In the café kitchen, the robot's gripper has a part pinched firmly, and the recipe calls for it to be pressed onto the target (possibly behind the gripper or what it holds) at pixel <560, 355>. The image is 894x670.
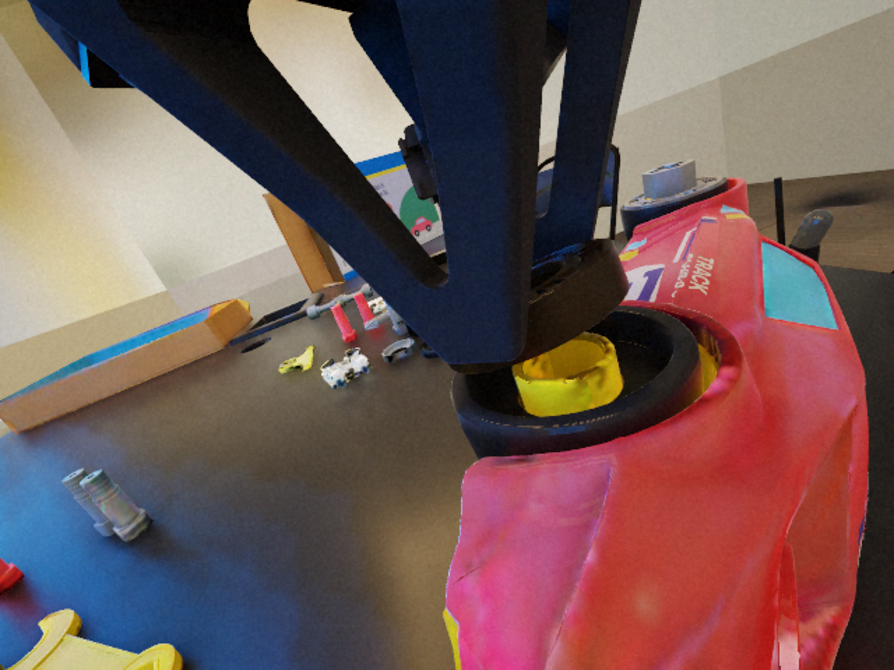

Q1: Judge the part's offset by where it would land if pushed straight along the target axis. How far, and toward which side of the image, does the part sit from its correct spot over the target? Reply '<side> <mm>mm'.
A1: left 3.5mm
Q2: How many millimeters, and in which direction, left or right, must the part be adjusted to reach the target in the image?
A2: 3.5 mm, right
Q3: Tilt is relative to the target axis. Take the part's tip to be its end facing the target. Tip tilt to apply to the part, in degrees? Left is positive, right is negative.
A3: +10°
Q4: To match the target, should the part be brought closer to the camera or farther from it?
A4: Closer
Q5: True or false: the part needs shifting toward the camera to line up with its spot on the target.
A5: True
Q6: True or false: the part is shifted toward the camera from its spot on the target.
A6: False
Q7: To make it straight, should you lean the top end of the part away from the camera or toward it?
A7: toward
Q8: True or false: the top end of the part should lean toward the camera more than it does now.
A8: True
